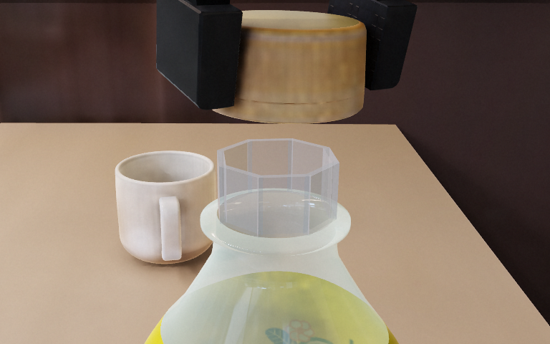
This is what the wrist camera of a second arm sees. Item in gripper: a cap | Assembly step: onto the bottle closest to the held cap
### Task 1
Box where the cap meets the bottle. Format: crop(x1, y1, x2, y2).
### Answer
crop(120, 0, 420, 300)
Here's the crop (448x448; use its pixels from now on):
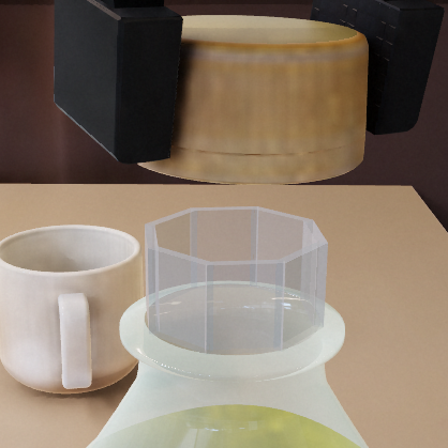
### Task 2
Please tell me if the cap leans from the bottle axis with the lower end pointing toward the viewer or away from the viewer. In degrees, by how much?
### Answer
0°
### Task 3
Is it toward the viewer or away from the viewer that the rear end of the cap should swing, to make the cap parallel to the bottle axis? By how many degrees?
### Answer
0°
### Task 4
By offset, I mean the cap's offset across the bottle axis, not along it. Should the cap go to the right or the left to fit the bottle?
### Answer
It should go to the left.
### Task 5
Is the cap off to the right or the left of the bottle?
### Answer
It's off to the right.
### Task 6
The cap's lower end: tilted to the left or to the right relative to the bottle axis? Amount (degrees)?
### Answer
Left, 1°
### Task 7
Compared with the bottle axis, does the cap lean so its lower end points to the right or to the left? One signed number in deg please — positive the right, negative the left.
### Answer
-1
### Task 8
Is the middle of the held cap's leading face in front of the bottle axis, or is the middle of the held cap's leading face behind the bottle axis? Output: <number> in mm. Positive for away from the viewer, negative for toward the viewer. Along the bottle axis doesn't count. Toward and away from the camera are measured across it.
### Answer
-1.6
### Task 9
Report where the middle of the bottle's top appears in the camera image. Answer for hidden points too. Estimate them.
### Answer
(234, 232)
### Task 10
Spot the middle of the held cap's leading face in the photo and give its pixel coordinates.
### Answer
(243, 153)
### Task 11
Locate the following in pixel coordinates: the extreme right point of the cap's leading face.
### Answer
(362, 157)
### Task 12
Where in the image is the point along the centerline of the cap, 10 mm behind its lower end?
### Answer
(246, 77)
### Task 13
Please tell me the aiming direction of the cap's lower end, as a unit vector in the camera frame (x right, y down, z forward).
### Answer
[-0.03, 0.94, 0.34]
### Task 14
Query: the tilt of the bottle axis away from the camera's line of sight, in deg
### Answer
71°
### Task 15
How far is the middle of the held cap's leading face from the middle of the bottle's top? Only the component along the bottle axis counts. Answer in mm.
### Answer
11.7 mm
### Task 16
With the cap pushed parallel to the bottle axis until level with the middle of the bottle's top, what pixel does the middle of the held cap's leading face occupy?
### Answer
(241, 236)
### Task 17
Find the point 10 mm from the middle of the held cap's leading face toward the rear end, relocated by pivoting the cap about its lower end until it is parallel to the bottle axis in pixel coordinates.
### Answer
(245, 77)
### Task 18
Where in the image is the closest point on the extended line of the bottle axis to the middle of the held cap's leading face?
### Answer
(236, 150)
